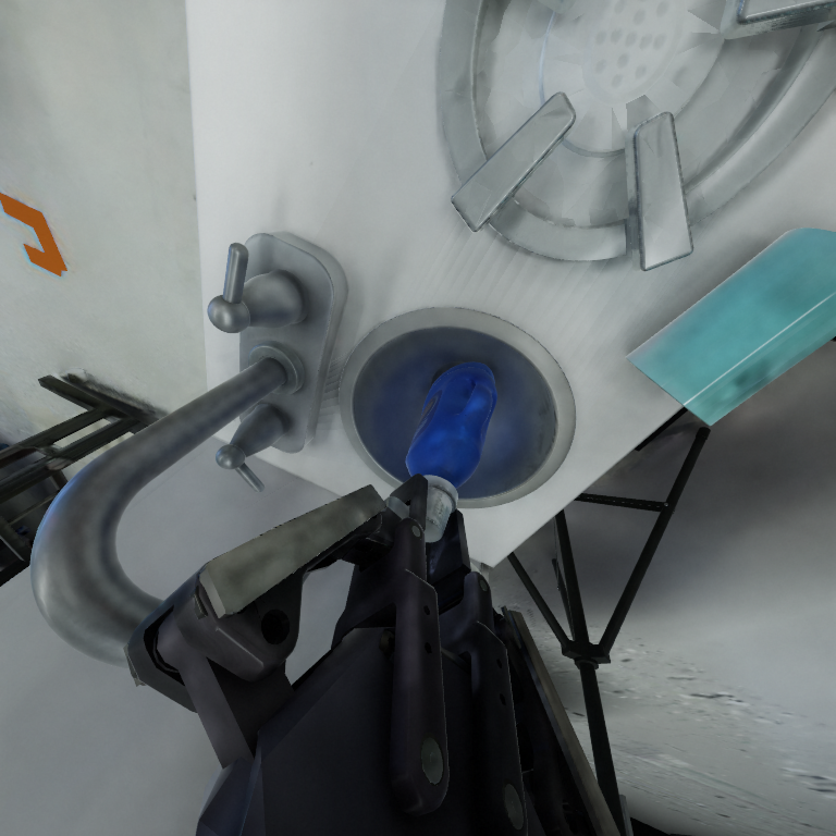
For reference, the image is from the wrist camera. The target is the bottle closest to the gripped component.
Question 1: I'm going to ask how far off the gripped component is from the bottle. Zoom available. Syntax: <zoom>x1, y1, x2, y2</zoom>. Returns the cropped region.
<zoom>380, 410, 490, 520</zoom>
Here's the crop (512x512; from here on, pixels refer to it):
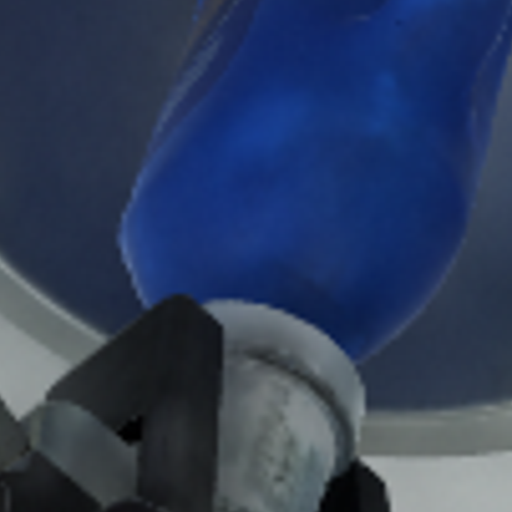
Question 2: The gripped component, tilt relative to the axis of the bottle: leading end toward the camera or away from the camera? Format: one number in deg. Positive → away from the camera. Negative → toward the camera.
-2
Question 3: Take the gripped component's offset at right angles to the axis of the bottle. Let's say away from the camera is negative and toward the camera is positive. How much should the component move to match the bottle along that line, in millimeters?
-3 mm
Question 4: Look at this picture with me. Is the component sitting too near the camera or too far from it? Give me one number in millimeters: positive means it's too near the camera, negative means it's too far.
+3 mm
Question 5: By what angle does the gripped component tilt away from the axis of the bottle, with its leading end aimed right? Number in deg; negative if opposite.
+2
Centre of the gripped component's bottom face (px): (255, 380)
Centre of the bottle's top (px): (275, 323)
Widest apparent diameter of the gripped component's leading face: 223 px
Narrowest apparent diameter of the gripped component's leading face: 146 px
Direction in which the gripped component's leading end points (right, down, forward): [0.28, -0.55, 0.79]
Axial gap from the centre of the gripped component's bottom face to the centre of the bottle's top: 12 mm
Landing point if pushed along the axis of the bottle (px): (274, 305)
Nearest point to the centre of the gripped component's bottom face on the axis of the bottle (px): (256, 398)
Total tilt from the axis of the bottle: 3°
